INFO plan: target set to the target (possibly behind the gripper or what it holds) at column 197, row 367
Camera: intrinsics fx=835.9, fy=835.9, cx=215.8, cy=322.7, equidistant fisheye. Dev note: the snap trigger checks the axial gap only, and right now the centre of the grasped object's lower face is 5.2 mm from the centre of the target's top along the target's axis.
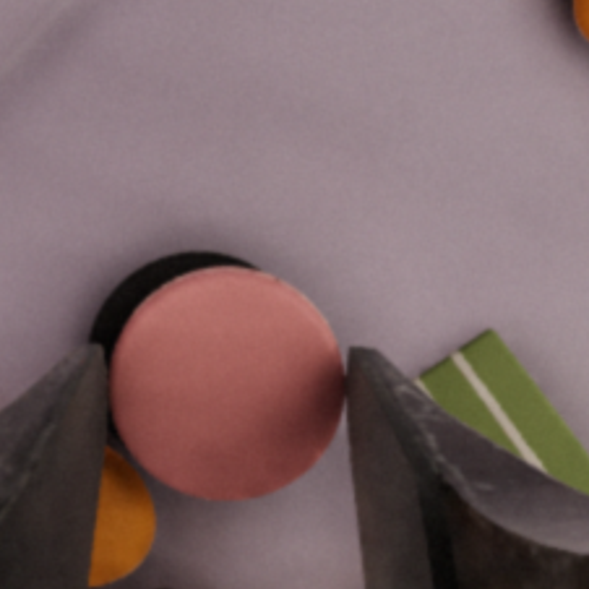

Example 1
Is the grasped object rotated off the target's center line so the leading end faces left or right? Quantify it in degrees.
Left, 1°
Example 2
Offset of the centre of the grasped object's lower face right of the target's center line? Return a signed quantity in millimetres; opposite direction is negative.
6.2
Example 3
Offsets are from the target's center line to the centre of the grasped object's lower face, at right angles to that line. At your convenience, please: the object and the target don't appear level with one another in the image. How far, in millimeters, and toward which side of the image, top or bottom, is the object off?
Toward the bottom, 1.2 mm
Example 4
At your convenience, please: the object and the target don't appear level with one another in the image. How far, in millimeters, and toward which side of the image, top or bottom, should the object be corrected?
Toward the top, 1.2 mm
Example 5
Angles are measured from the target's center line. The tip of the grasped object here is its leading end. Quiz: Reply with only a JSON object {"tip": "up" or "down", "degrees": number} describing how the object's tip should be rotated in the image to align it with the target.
{"tip": "down", "degrees": 6}
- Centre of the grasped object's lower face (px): [227, 377]
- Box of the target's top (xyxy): [85, 252, 311, 477]
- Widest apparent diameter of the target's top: 229 px
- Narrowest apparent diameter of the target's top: 222 px
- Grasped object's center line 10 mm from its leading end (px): [226, 391]
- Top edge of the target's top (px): [197, 252]
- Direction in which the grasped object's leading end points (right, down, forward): [0.03, -0.20, 0.98]
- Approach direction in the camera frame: [0.04, -0.09, 1.00]
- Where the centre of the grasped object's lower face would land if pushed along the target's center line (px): [228, 373]
